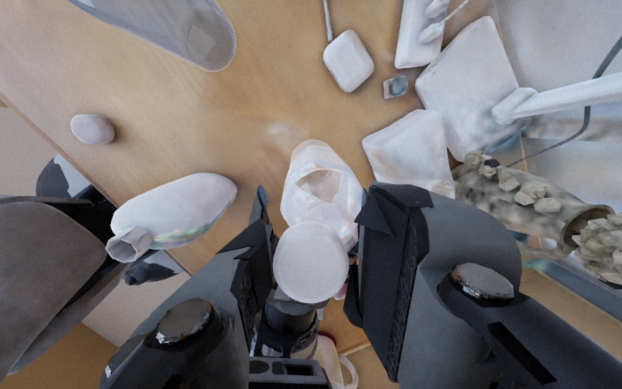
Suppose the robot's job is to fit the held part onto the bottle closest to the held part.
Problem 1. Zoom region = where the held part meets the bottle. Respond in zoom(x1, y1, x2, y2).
zoom(210, 160, 400, 350)
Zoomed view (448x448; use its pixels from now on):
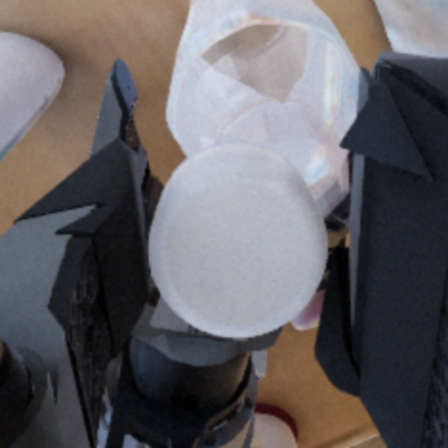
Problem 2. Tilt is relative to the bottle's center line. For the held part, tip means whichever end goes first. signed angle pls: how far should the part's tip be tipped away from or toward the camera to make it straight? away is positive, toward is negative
-17.5°
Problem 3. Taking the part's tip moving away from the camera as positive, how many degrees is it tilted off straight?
17.5°
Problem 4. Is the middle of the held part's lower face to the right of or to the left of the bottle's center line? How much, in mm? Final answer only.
13.3 mm left
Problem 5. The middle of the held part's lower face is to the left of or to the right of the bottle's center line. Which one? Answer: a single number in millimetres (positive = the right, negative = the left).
-13.3
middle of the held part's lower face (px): (236, 216)
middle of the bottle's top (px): (296, 181)
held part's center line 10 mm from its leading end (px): (237, 236)
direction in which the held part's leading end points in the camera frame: [-0.03, -0.05, 1.00]
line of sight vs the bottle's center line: 33.6°
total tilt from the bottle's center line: 17.7°
